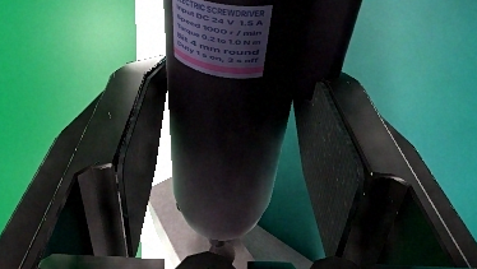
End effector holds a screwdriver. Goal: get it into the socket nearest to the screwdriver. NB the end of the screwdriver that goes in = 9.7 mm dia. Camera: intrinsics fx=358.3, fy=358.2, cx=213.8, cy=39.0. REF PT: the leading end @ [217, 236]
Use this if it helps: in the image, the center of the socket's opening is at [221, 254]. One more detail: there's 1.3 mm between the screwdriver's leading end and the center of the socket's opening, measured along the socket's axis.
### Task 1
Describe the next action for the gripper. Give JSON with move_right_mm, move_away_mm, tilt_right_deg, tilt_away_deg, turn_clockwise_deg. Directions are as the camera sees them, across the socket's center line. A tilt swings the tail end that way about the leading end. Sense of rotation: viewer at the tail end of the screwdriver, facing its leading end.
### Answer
{"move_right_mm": 0.1, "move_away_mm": -6.7, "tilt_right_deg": -8, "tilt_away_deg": 9, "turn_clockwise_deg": 0}

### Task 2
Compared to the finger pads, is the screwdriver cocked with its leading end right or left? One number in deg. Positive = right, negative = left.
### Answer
0
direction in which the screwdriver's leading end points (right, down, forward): [-0.04, 0.83, 0.56]
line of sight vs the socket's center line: 33 deg
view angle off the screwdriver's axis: 27 deg
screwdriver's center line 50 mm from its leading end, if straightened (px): [200, 140]
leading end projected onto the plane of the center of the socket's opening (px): [218, 238]
